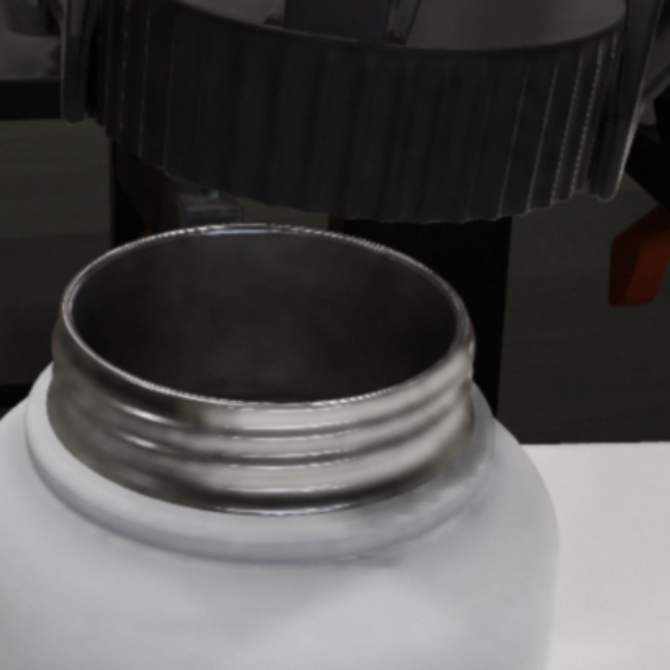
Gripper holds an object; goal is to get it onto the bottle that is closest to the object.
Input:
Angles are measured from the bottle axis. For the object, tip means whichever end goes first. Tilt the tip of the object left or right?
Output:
Right
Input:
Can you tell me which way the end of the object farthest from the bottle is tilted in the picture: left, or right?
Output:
Right
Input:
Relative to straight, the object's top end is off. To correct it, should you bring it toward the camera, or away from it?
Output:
toward
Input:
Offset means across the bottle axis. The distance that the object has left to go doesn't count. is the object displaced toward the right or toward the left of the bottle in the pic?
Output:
toward the right
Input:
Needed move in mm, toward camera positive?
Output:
0.8 mm
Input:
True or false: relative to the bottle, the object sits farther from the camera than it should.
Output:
True
